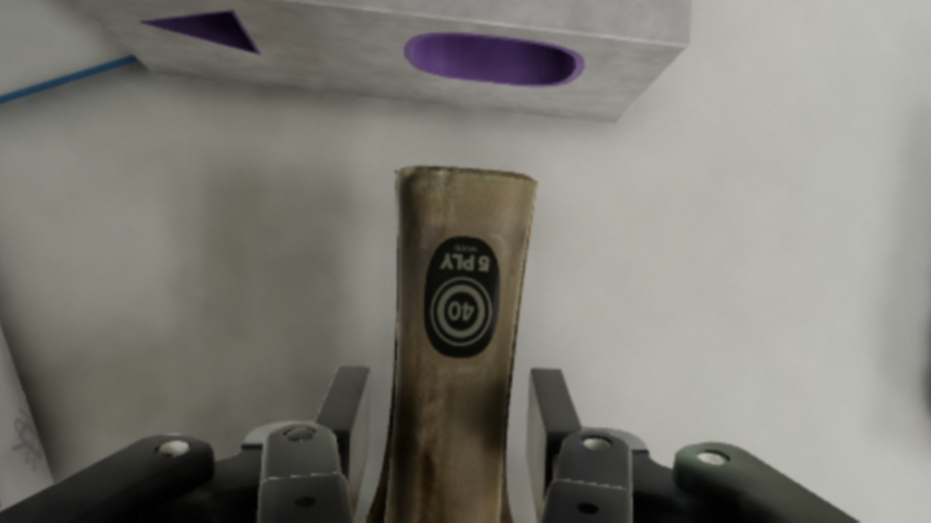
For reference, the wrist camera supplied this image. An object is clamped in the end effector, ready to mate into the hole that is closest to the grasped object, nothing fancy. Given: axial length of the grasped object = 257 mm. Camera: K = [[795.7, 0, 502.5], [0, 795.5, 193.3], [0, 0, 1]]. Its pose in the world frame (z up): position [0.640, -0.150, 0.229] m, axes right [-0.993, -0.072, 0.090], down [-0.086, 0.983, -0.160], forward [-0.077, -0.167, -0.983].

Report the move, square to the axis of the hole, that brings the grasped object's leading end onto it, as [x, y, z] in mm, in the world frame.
[-4.1, 0.1, -0.6]
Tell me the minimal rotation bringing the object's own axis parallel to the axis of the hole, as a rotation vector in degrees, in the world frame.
[1, 0, 0]
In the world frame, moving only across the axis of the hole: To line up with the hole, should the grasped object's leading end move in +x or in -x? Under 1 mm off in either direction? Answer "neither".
-x
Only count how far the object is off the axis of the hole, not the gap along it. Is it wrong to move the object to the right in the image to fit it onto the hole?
No
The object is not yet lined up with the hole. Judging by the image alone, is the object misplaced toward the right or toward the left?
Toward the left
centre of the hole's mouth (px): (494, 62)
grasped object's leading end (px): (466, 174)
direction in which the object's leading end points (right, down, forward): [0.08, -0.99, 0.14]
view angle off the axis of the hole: 71°
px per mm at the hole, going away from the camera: 1.4
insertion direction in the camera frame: [0.09, -0.98, 0.17]
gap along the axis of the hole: 28 mm
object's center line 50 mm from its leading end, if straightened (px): (445, 391)
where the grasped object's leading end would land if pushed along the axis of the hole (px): (477, 59)
